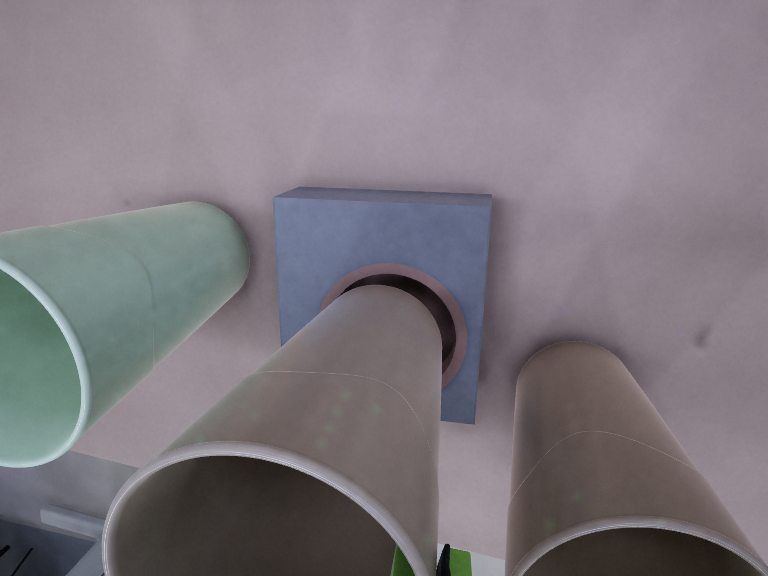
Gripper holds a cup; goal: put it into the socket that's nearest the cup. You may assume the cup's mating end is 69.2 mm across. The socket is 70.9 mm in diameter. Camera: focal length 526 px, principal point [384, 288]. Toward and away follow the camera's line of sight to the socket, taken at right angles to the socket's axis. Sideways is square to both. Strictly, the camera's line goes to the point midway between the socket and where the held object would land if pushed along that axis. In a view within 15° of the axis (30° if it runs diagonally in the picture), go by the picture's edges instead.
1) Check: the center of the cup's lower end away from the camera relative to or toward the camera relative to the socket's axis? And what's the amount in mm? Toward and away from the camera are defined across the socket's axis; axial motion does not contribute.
Away, 3 mm
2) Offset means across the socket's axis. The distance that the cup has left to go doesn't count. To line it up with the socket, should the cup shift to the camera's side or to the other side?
the camera's side
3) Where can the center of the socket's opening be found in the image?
[390, 336]
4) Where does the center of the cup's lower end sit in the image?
[380, 342]
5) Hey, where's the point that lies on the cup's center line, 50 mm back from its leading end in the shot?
[358, 387]
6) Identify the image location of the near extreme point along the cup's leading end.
[404, 290]
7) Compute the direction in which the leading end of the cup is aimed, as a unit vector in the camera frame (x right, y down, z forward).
[0.19, -0.31, 0.93]
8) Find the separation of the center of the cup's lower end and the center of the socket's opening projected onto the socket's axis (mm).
5 mm
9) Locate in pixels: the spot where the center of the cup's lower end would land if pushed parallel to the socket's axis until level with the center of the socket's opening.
[382, 338]
